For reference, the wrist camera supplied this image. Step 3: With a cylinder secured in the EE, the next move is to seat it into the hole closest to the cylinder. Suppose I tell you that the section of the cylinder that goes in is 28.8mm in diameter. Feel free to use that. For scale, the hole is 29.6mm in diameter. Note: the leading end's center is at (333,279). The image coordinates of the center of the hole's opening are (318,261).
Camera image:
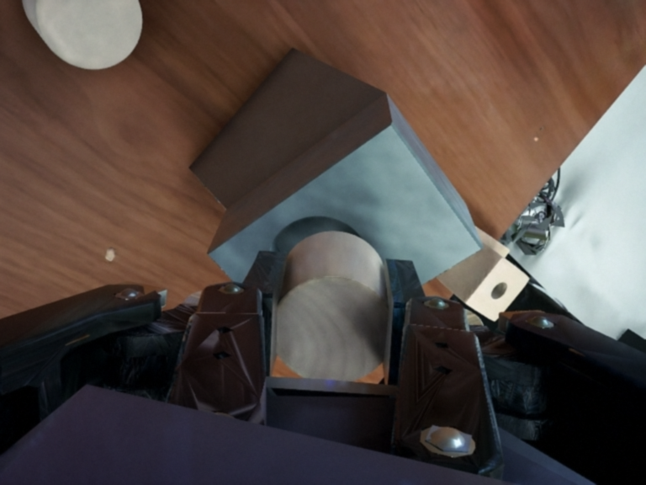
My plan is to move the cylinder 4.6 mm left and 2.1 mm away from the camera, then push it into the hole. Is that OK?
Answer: No. Tilt the cylinder's back end 5.0° away from the camera, pivoting on its leading end. Then make that move, and slide it straight in.
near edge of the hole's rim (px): (321,215)
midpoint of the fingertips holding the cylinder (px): (333,291)
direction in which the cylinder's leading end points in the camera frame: [0.04, -0.36, 0.93]
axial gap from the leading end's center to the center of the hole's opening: 13.5 mm
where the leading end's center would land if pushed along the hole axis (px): (334,256)
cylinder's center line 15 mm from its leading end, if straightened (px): (331,308)
